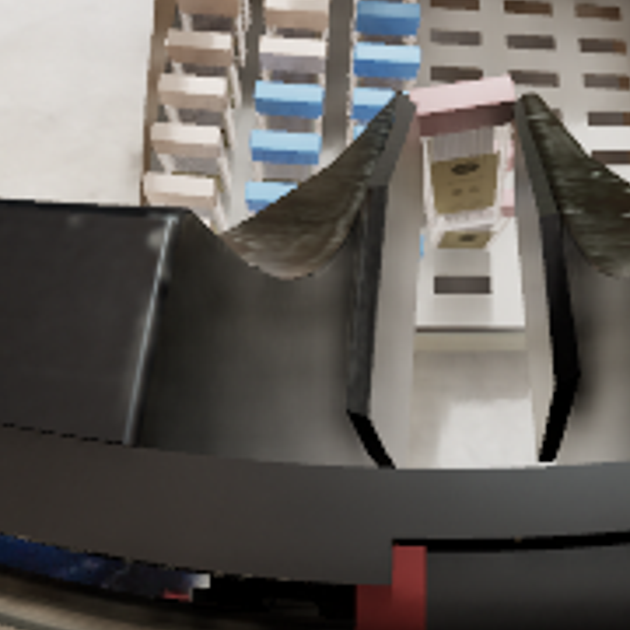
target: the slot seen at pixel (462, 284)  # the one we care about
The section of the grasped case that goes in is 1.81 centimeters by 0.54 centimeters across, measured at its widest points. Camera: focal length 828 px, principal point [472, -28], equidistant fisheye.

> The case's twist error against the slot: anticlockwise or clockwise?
The twist error is anticlockwise.

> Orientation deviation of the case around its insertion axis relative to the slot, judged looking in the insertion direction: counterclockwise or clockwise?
counterclockwise

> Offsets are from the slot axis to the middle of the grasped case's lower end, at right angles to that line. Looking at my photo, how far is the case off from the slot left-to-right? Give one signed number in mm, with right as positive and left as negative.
-6 mm

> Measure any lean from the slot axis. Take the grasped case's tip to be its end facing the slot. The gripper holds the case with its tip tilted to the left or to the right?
The tip is tilted to the right.

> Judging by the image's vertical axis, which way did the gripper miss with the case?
Up

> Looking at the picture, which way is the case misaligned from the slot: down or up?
Up

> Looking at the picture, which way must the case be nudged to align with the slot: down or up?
Down

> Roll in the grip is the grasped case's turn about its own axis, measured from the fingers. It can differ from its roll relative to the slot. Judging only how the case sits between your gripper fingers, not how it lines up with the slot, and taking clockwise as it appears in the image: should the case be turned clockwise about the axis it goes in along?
Yes

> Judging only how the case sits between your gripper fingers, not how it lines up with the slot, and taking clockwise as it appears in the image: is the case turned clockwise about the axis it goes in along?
No
